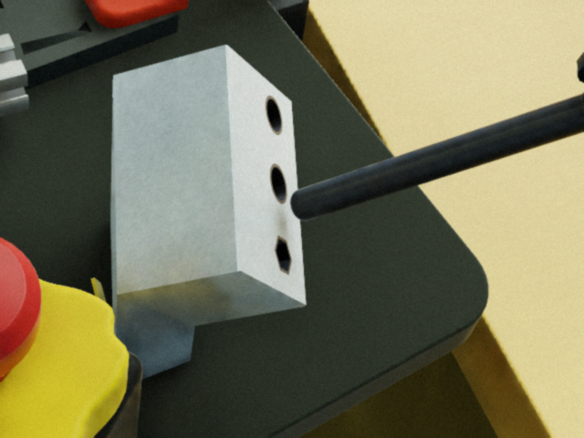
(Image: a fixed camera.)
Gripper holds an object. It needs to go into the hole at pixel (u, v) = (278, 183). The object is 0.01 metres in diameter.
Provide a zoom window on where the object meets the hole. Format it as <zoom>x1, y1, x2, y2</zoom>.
<zoom>240, 110, 410, 280</zoom>
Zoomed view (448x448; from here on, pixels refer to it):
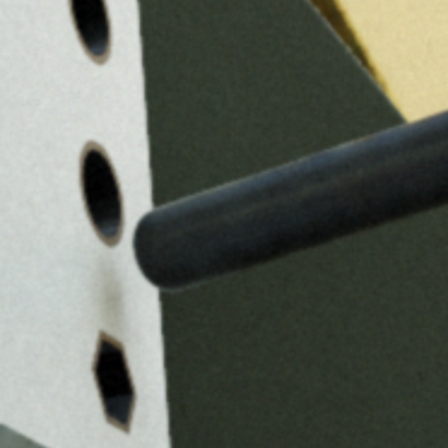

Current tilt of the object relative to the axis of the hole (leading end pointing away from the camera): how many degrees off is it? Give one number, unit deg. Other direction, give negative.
8

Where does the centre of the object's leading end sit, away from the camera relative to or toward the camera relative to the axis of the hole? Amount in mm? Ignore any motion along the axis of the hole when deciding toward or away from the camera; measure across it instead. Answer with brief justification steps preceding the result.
Leading end at (146, 256), hole at (101, 193)
Gap along the axis ≈ 4.9 mm
Pushed straight in, it lands at (108, 264)
Its miss has a component of 8.4 px toward the camera
Scale that way ≈ 3.17 px/mm
Offset = 8.4 / 3.17 = 2.6 mm
So: toward, 2.6 mm

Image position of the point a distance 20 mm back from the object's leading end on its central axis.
(293, 208)

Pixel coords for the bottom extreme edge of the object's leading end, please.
(158, 294)

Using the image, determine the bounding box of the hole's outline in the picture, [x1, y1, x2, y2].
[82, 149, 120, 237]

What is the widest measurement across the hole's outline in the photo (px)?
90 px

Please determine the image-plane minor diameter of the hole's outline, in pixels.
33 px

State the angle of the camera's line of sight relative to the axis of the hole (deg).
68 degrees

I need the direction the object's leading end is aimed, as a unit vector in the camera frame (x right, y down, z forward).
[-0.83, 0.27, 0.50]

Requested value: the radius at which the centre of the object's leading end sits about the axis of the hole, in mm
8.7 mm
